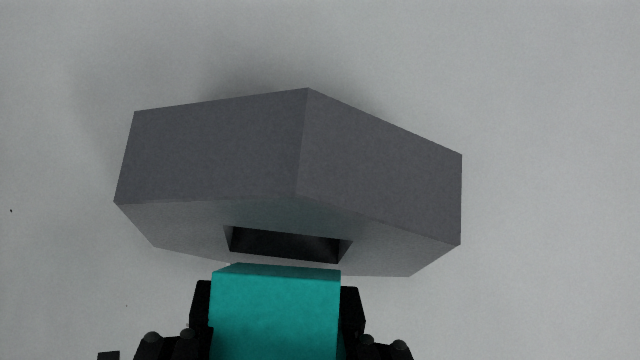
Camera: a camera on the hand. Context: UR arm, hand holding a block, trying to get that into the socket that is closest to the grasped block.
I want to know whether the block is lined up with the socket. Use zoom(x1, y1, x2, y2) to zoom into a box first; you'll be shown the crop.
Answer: zoom(160, 150, 370, 360)
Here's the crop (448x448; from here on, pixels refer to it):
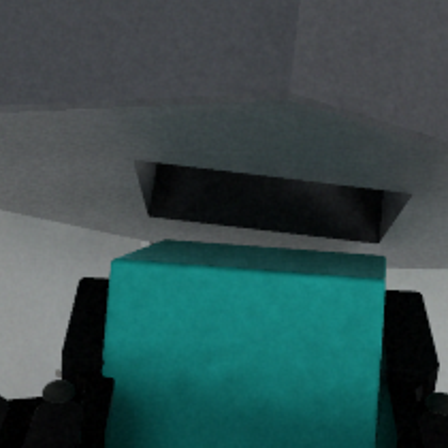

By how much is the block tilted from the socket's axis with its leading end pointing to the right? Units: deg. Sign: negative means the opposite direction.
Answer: -3

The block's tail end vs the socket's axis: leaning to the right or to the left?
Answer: Right

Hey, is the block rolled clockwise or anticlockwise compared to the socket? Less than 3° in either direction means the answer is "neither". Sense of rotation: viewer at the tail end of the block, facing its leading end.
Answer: Anticlockwise

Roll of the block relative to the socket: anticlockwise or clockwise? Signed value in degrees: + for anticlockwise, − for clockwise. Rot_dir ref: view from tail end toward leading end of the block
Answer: 7

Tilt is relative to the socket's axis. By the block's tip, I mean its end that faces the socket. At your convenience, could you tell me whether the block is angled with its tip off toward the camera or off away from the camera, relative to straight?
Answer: Toward

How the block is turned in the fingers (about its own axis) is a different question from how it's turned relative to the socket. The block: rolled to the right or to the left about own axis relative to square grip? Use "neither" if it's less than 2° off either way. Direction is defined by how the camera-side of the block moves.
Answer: Left

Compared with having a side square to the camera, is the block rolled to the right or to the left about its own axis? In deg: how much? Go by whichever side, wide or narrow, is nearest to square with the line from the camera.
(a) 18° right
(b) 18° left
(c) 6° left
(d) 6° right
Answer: c
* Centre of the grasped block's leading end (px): (262, 256)
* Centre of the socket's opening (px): (268, 206)
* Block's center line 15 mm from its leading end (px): (255, 351)
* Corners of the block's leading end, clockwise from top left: (109, 258), (162, 238), (386, 255), (386, 279)
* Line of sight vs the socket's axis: 78°
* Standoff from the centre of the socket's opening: 8.2 mm
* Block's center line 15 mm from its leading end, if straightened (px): (250, 352)
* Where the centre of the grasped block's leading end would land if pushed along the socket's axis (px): (268, 206)
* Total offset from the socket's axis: 0.1 mm
